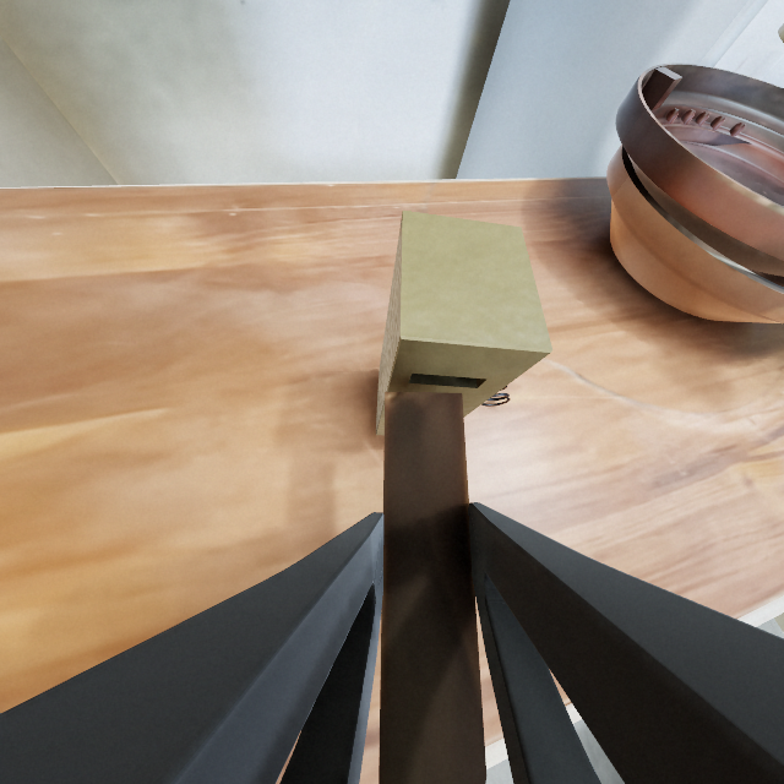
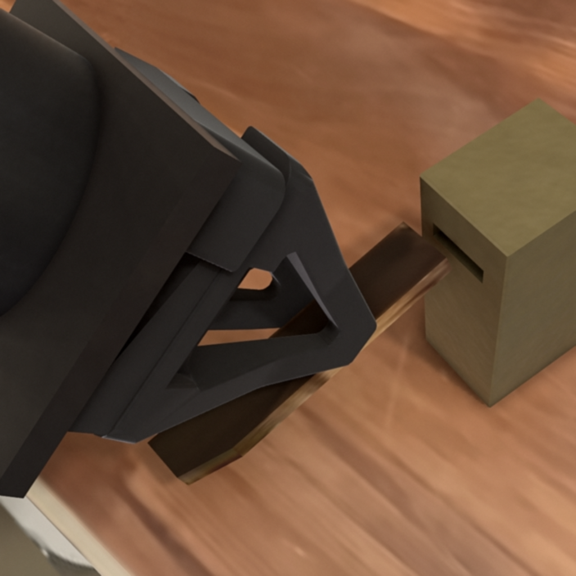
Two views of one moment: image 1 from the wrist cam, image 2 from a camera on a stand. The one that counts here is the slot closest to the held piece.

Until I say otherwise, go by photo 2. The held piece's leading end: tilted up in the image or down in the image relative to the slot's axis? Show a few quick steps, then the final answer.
Leading end at [428, 244]
50 mm back along its center line: [297, 358]
If it were straight, that would be at [285, 339]
The difference has a component of 22.3 px down in the image
At about 3.56 px/mm, that's 22.3 / 3.56 = 6.3 mm
Its tail end leans asin(6.3 / 50) = 7° that way, so its leading end points up in the image
=> up
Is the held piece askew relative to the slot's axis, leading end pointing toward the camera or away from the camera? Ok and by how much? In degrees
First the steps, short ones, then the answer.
If it were straight, the held piece would be seen about 69° from end-on
It's seen about 78° from end-on
Its tail end leans 78 - 69 = 9° away from the camera, so its leading end points toward the camera
=> toward, 9°
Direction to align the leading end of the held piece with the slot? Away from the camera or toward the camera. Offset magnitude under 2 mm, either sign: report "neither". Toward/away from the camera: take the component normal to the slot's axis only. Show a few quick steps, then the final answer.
Photo 2: leading end at [428, 244], slot at [457, 252]
Photo 1: leading end at [422, 393], slot at [446, 381]
Let g be the gap along the axis, d the offset away from photo 2's camera, and s the offset downward in photo 2
s ≈ -6.7 mm
In photo 2 it looks 5.4 mm out along the axis: 0.93 g + 0.37 d + 0.01 s = 5.4
In photo 1 it looks -6.8 mm across the axis (right is positive): -0.74 d + 0.67 s = -6.8
Solving: g = 4.6 mm, d = 3.1 mm
=> toward
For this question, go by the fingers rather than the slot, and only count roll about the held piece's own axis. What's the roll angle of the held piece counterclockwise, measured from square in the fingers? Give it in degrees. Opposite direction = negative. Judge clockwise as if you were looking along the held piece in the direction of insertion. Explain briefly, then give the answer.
Across its leading end, its midline runs from [406, 227] to [451, 262]
Square in the fingers, that would run from [406, 227] to [450, 262]
So it's rolled about 1° clockwise
=> -1
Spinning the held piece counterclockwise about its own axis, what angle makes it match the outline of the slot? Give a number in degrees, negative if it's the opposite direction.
-12
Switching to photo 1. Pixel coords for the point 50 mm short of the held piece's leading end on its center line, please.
[426, 596]
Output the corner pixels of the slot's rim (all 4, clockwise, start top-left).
[412, 373], [487, 379], [477, 388], [408, 383]
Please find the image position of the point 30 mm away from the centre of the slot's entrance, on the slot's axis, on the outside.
[453, 491]
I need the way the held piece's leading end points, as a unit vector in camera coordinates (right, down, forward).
[0.01, -0.98, 0.20]
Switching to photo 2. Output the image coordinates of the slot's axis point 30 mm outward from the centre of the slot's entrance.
[372, 309]
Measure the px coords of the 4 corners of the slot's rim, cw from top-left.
[432, 222], [483, 270], [482, 283], [433, 235]
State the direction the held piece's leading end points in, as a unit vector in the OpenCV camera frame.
[0.76, -0.65, 0.04]
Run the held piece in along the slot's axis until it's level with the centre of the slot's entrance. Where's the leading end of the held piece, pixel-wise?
[440, 235]
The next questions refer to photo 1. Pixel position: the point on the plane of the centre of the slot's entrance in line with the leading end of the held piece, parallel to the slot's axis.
[422, 378]
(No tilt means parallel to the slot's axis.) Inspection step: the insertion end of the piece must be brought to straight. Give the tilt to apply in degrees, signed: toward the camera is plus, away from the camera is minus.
-11°
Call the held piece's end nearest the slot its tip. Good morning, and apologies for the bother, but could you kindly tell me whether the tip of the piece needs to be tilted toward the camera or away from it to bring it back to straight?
Away
